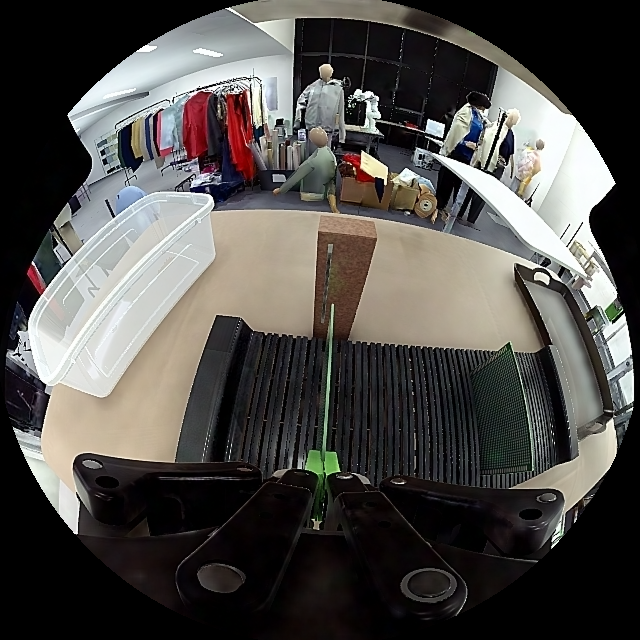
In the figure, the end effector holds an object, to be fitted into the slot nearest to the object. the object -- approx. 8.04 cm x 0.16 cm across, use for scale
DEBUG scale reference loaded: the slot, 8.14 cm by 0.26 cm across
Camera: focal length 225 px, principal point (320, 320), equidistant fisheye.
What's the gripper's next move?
Swing the object's rear end 9.1 deg away from the viewer, pivoting on its leading end. Shift the object 5 mm to the left and 22 mm toward the viewer. Then guide it straight in.

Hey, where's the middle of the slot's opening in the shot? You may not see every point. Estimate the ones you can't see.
(325, 291)

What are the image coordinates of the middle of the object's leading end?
(327, 339)

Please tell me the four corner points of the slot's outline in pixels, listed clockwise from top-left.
(328, 252), (331, 252), (324, 319), (321, 318)

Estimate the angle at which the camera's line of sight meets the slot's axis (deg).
48.2 deg

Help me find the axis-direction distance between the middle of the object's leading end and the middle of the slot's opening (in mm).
33 mm

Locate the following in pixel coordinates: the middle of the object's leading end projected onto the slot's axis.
(322, 324)

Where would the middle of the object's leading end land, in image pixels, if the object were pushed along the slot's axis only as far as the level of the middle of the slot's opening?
(329, 307)

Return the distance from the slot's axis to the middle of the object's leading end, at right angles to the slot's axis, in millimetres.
23 mm
